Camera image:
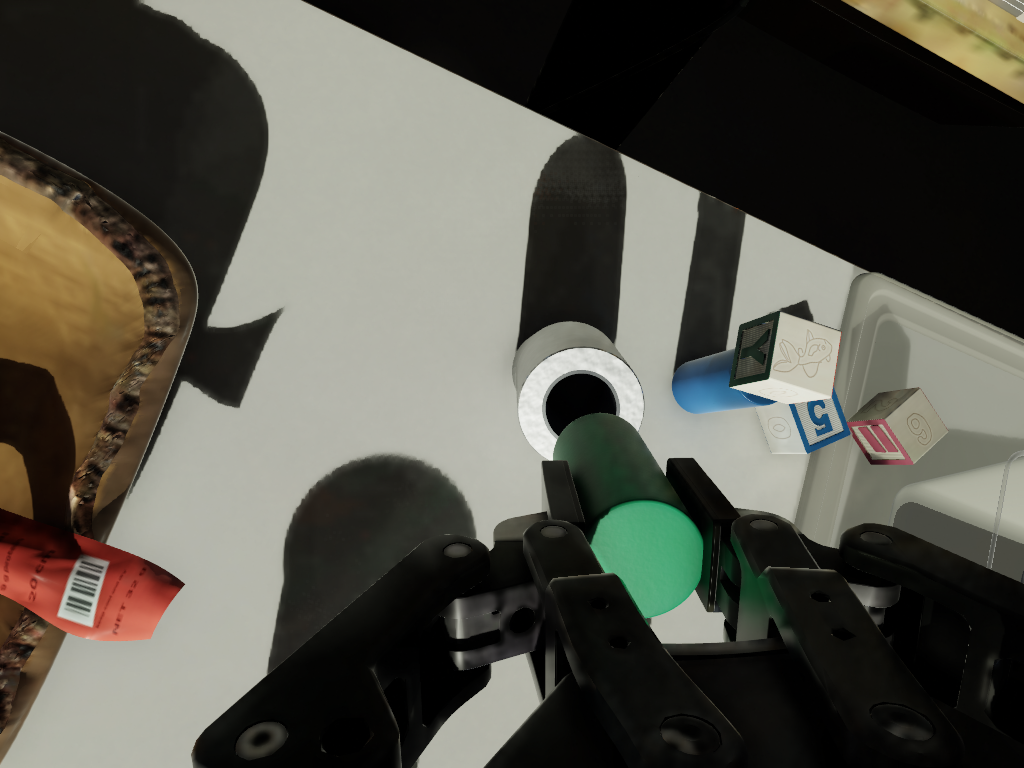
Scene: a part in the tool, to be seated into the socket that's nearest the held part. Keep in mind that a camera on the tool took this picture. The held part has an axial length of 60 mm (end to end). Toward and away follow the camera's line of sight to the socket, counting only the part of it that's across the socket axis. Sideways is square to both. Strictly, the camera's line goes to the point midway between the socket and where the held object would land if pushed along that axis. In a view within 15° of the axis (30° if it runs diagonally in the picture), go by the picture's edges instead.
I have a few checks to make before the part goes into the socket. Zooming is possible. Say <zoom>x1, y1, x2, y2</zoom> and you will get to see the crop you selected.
<zoom>440, 310, 820, 690</zoom>
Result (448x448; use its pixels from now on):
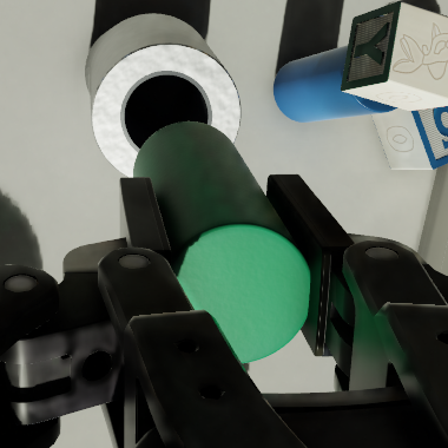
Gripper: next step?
Shift the part 7.4 mm farther from the camera. Then guide it straight in.
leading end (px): (187, 174)
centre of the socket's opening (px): (166, 116)
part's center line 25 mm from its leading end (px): (203, 213)
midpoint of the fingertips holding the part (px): (206, 219)
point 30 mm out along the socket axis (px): (176, 146)
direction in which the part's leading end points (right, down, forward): [-0.02, -0.25, 0.97]
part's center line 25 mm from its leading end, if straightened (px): (202, 215)
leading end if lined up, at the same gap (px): (195, 198)
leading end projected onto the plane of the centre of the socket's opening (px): (160, 97)
